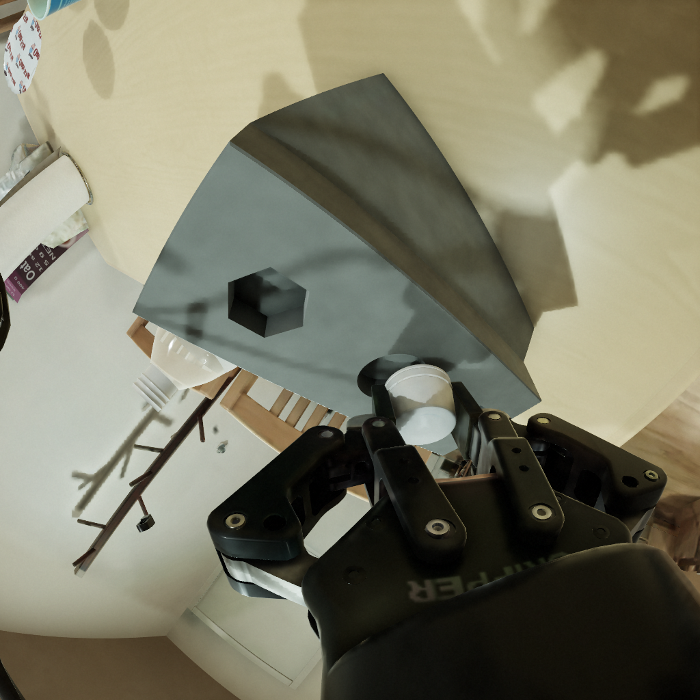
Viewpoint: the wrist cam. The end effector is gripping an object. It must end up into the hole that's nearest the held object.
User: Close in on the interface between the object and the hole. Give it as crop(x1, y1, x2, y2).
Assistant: crop(300, 290, 490, 480)
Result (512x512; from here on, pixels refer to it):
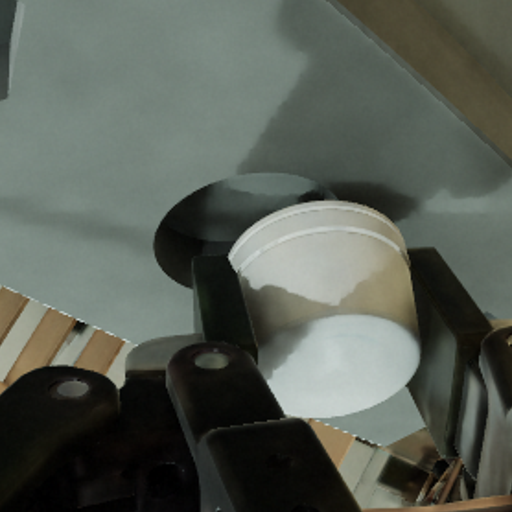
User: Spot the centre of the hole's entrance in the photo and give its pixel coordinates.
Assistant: [250, 238]
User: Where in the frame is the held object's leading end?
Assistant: [315, 265]
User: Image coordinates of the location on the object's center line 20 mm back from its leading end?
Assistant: [332, 355]
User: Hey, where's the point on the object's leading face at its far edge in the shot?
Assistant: [325, 321]
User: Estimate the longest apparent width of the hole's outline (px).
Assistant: 194 px
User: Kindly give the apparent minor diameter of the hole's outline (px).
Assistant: 119 px
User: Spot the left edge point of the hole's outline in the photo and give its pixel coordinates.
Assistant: [156, 259]
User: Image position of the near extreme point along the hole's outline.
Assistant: [234, 176]
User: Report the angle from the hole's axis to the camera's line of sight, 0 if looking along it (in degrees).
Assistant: 52°
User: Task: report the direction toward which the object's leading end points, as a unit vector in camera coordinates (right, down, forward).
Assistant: [-0.01, -0.66, 0.75]
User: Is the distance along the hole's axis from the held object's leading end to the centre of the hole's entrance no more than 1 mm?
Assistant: no
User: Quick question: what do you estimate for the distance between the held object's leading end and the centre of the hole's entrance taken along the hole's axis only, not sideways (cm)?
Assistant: 0.99 cm
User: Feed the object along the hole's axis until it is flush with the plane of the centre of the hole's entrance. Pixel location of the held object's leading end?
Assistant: [305, 223]
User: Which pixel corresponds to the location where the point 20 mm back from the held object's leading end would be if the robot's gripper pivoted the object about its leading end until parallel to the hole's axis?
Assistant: [338, 361]
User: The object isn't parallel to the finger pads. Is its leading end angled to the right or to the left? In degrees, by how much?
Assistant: 0°
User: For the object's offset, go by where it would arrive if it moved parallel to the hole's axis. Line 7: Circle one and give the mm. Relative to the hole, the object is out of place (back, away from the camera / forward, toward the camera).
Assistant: Forward, toward the camera, 1.0 mm
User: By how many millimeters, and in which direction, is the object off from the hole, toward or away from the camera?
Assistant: 1.0 mm toward the camera
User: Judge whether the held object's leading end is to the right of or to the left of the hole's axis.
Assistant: right
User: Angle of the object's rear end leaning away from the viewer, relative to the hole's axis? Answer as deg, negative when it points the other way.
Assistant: -6
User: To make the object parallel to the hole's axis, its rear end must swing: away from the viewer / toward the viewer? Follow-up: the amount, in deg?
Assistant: away, 6°
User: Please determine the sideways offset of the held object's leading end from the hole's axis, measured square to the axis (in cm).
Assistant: 1.06 cm
